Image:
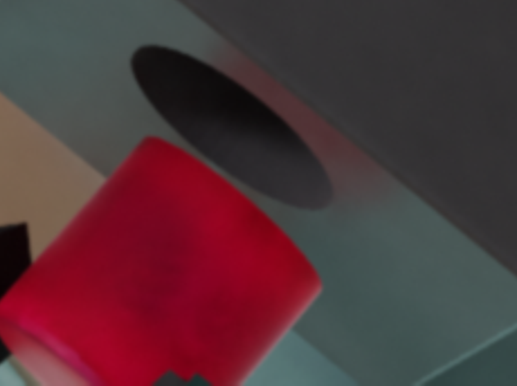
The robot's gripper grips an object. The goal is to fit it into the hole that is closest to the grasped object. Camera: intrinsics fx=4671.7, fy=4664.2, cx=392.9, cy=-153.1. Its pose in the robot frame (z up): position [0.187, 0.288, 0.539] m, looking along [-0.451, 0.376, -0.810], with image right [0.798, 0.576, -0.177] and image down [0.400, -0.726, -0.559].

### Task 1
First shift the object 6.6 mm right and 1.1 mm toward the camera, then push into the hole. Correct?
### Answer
Not yet. That move goes the wrong way. Tilt the object's rear end 3.2° right and 6.3° toward the camera, pivoting on its leading end. Move the object 6.6 mm left and 1.1 mm toward the camera. Then guide it straight in.
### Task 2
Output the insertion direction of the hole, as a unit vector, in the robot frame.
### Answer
[0.00, 1.00, 0.00]
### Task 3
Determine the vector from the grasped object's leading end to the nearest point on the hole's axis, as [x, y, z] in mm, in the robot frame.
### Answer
[-5.3, 0.0, 4.1]
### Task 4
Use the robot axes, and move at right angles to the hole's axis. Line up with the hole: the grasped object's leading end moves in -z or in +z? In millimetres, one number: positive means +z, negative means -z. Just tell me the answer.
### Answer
4.1
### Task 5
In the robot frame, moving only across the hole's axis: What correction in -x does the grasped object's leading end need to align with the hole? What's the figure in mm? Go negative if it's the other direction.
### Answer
5.3
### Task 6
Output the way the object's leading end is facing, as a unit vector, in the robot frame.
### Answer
[0.10, 0.99, 0.07]
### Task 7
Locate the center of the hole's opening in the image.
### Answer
(230, 128)
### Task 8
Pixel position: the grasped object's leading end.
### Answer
(232, 214)
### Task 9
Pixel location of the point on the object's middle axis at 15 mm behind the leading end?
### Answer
(151, 306)
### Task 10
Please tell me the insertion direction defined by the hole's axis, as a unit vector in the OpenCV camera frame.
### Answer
[0.58, -0.73, 0.38]
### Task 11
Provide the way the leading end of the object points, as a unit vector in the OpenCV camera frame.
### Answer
[0.64, -0.72, 0.27]
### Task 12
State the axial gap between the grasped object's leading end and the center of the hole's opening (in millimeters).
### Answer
8.1 mm
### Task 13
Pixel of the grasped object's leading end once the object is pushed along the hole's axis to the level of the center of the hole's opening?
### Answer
(271, 163)
